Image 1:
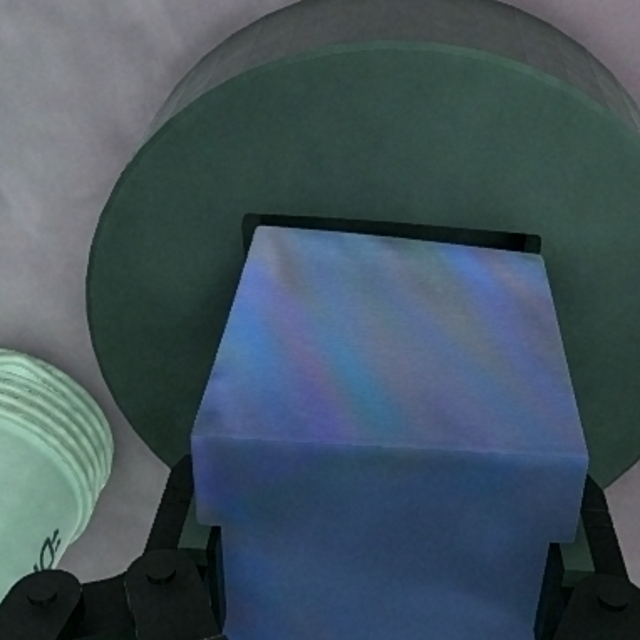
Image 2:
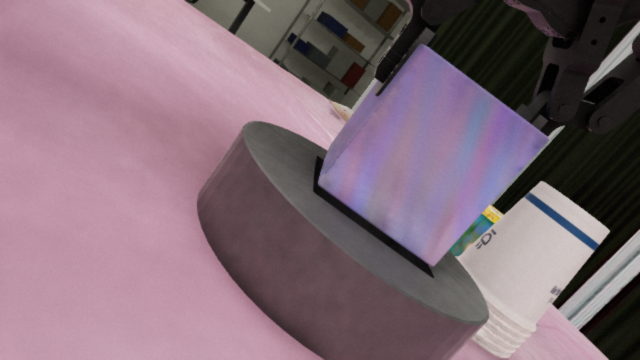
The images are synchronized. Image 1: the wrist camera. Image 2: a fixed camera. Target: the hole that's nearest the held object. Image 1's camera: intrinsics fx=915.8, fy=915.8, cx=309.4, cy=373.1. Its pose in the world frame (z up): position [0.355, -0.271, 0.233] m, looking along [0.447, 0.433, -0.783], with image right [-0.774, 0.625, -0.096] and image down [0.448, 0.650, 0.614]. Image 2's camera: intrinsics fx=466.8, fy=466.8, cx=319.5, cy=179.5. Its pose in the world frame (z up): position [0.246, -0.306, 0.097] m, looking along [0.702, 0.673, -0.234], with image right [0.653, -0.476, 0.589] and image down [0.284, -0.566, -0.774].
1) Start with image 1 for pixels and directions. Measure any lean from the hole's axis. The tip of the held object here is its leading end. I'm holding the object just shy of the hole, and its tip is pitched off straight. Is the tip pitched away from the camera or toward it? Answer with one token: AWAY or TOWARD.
AWAY
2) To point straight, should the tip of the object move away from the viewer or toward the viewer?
toward
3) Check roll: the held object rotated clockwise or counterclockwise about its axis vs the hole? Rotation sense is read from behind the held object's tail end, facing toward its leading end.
clockwise
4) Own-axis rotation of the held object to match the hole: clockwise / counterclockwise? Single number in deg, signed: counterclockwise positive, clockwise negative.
2
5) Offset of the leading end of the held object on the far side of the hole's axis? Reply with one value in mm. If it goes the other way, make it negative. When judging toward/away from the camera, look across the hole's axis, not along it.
0.1
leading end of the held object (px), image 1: (388, 364)
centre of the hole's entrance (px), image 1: (385, 349)
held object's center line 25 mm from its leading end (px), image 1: (388, 422)
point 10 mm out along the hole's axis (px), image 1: (384, 373)
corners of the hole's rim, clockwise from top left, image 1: (242, 213), (552, 228), (507, 464), (253, 446)
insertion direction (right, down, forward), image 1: [0.10, -0.61, 0.78]
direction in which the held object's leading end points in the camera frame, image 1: [0.08, -0.54, 0.84]
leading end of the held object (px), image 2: (374, 199)
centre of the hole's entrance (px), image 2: (368, 209)
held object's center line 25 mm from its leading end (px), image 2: (404, 163)
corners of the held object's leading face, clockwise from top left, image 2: (329, 145), (421, 211), (433, 268), (312, 183)
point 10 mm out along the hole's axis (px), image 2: (380, 195)
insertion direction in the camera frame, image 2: [-0.59, 0.77, 0.23]
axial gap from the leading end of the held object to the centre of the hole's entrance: 6.4 mm
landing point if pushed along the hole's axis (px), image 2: (367, 208)
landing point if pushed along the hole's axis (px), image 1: (389, 349)
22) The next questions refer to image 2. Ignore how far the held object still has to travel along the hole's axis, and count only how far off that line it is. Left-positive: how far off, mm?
0.8 mm
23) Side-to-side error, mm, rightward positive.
-0.8 mm
